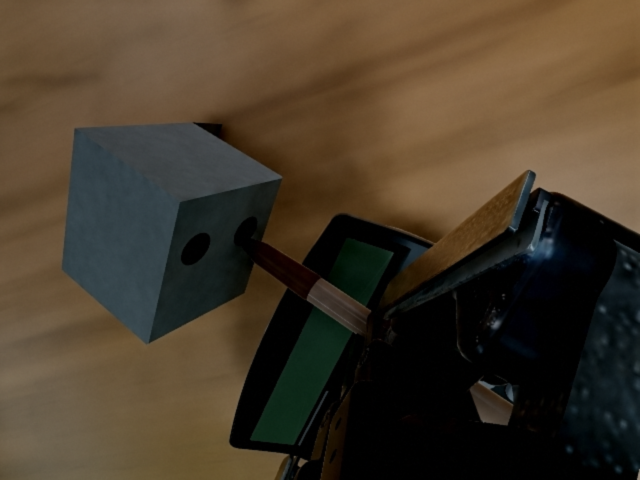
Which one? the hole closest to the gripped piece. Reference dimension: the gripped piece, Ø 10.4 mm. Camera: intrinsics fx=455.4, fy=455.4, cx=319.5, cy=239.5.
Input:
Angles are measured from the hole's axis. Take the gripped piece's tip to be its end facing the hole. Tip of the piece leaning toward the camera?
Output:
Yes

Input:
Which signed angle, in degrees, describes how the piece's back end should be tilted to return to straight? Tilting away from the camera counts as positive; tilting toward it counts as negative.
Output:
-4°

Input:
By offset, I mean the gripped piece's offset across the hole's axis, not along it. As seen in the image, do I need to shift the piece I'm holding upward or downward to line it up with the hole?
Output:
upward

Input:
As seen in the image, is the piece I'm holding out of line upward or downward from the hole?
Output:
downward
